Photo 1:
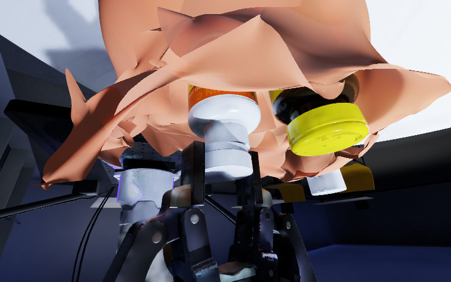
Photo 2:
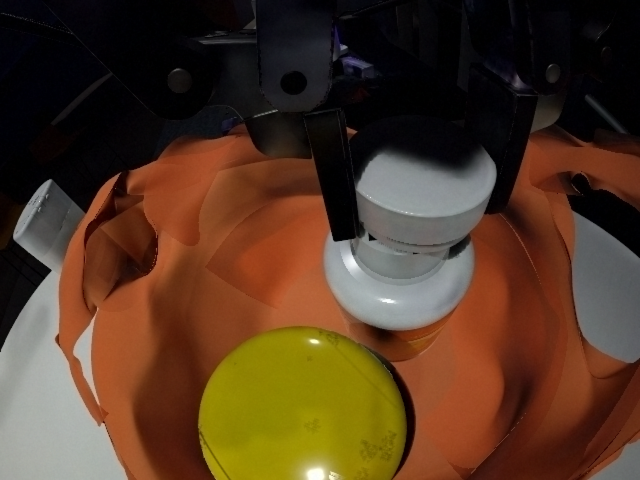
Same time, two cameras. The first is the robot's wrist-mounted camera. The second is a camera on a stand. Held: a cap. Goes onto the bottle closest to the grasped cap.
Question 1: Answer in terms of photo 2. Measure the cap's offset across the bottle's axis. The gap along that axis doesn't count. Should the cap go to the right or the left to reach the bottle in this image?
The left
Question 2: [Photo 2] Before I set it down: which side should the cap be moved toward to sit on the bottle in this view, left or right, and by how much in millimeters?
Left, 4.1 millimeters
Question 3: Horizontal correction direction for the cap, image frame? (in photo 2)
left
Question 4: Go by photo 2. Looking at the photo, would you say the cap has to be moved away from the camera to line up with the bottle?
No
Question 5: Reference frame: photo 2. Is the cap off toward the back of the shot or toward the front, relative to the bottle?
Toward the back
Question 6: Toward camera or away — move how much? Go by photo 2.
2.2 mm toward the camera.
